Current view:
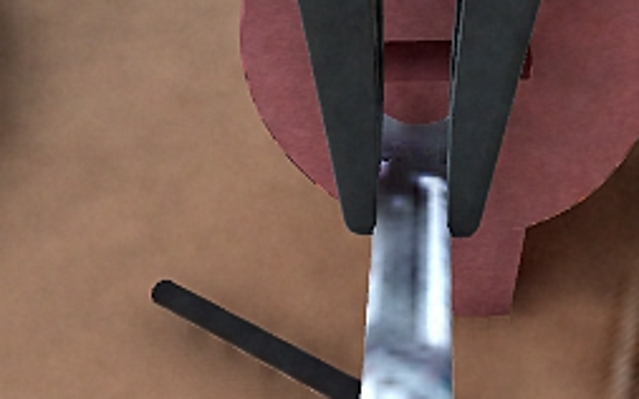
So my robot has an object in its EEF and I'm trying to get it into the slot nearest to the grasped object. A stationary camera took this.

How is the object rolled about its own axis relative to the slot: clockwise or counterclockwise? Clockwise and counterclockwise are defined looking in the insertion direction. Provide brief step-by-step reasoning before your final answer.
Across its leading end, its midline runs from [370, 86] to [461, 91]
Matched to the slot, that would run from [370, 92] to [461, 85]
So it's rolled about 8° clockwise
Answer: Clockwise

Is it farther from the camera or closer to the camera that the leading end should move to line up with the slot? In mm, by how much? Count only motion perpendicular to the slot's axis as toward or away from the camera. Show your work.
Leading end at [416, 89], slot at [445, 60]
Gap along the axis ≈ 2.1 mm
Pushed straight in, it lands at [418, 82]
Its miss has a component of 29.0 px farther from the camera
Scale that way ≈ 6.3 px/mm
Offset = 29.0 / 6.3 = 4.6 mm
Answer: Closer, 4.6 mm

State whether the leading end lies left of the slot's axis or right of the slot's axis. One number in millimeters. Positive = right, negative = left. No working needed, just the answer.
-2.6

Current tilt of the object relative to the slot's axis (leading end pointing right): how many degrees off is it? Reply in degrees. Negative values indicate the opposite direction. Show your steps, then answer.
Leading end at [416, 89]
50 mm back along its center line: [410, 273]
If it were straight, that would be at [346, 292]
The difference has a component of 54.5 px right
At about 9.0 px/mm, that's 54.5 / 9.0 = 6.1 mm
Its tail end leans asin(6.1 / 50) = 7° that way, so its leading end points left
Answer: -7

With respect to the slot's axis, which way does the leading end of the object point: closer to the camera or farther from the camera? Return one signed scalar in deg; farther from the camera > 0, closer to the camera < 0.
6

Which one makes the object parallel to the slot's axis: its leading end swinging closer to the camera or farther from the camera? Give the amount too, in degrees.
Closer, 6°

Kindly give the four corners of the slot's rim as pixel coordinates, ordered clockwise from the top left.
[357, 42], [530, 38], [533, 79], [362, 82]

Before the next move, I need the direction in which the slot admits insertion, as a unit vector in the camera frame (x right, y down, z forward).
[0.11, -0.50, 0.86]

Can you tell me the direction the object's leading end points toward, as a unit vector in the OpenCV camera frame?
[-0.04, -0.46, 0.89]

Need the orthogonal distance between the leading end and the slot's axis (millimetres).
5.3 mm
